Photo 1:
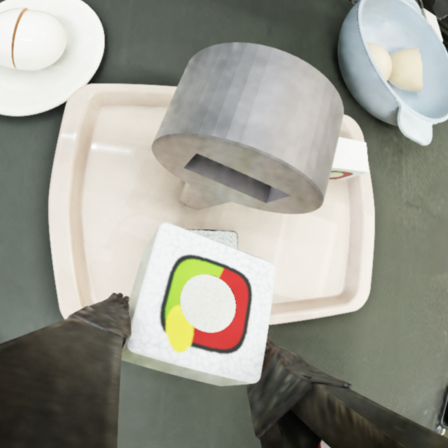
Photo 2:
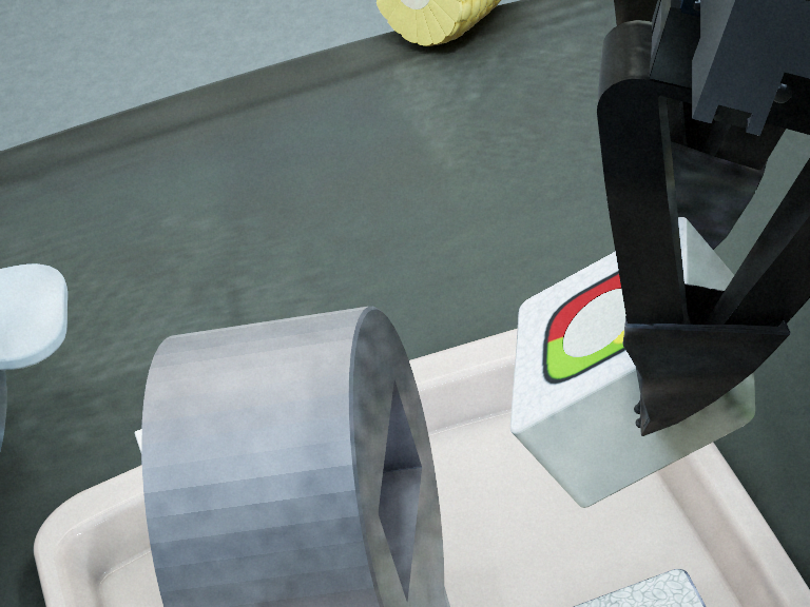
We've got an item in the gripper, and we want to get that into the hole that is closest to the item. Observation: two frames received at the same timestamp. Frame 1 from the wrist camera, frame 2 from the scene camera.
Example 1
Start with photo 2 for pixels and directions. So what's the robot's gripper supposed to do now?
Tilt the item's back end 18° down in the image and 15° away from the camera, pivoting on its leading end. Shift the item 11 mm down in the image and 16 mm away from the camera. Then push it straight in.

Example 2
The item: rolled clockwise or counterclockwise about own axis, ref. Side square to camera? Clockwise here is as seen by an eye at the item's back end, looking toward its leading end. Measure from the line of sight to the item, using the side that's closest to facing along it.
Counterclockwise

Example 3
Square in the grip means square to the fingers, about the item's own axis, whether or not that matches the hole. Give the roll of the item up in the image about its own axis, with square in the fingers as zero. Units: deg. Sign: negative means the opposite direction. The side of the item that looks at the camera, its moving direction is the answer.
-1
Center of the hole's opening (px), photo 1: (235, 180)
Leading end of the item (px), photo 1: (208, 255)
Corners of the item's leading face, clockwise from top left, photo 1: (162, 219), (276, 262), (244, 283), (144, 248)
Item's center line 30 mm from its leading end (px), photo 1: (187, 348)
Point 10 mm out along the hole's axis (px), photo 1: (227, 204)
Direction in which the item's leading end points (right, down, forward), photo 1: [0.20, -0.83, 0.52]
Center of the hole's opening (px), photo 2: (400, 489)
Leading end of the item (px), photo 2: (547, 406)
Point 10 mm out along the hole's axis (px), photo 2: (453, 482)
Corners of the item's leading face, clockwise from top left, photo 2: (516, 304), (584, 380), (579, 512), (508, 435)
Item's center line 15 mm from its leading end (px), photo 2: (616, 369)
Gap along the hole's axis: 32 mm
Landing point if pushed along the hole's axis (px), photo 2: (373, 431)
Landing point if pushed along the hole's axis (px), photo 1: (240, 163)

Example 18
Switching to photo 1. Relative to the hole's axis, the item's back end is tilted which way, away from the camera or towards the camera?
Towards
